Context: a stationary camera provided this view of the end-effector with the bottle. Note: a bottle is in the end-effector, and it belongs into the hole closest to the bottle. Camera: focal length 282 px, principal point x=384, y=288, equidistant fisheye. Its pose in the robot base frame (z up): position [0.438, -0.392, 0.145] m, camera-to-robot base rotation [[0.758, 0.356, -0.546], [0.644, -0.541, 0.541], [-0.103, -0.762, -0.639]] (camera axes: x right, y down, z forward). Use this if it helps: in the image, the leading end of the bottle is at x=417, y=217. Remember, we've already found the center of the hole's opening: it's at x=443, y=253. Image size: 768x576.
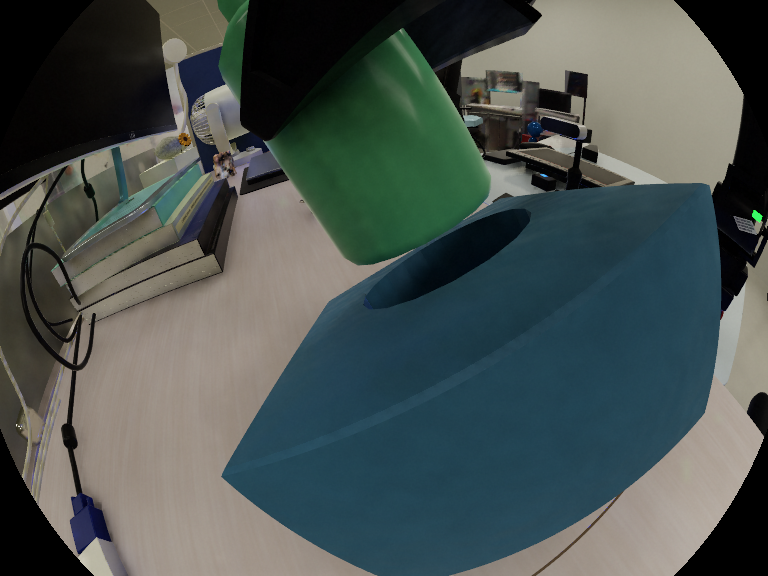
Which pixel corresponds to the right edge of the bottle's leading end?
x=487, y=180
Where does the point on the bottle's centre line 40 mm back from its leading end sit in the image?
x=342, y=97
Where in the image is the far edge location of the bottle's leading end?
x=410, y=204
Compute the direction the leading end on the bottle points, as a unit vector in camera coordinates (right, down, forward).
[0.51, 0.77, 0.39]
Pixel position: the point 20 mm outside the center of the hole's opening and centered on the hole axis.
x=407, y=191
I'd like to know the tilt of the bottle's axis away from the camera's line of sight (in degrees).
76 degrees
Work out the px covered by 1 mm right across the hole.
3.5
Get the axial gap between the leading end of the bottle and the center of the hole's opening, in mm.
12.1 mm
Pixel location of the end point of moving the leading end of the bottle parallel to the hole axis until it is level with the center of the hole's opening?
x=438, y=253
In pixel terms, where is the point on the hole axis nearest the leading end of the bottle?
x=422, y=215
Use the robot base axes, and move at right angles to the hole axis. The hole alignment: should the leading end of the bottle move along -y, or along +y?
-y
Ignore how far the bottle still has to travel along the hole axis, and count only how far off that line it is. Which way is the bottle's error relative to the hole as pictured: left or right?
Left
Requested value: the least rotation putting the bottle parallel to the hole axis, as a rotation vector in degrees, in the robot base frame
[-6, -9, -4]
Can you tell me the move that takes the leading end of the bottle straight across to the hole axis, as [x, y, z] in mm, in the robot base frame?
[2.4, -1.1, 1.7]
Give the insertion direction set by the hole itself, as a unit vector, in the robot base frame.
[0.58, 0.00, -0.81]
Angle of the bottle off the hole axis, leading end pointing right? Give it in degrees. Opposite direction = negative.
-1
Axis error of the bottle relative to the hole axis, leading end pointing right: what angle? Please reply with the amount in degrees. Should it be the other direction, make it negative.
-1
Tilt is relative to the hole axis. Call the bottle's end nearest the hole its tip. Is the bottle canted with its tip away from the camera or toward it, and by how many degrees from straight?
Tip away from the camera, 11°
